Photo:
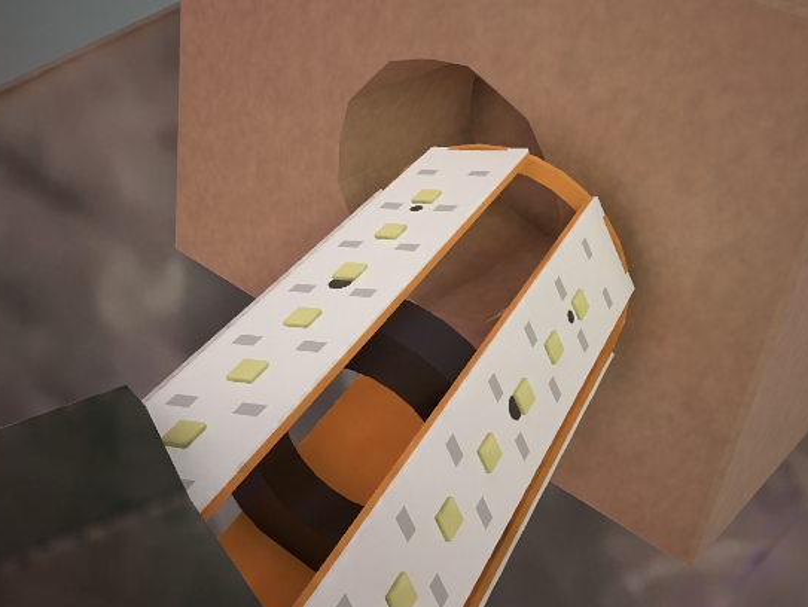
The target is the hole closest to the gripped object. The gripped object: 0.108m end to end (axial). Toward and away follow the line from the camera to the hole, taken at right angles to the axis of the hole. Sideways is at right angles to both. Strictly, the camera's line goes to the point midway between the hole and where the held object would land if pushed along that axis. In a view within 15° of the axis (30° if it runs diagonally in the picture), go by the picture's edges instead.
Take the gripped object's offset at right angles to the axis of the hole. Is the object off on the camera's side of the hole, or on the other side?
the camera's side
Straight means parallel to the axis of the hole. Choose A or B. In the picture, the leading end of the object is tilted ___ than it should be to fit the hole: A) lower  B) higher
B
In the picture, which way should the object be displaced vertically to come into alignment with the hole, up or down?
Up
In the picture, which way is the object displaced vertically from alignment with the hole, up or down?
Down
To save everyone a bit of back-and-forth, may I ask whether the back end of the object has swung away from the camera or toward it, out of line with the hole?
Toward
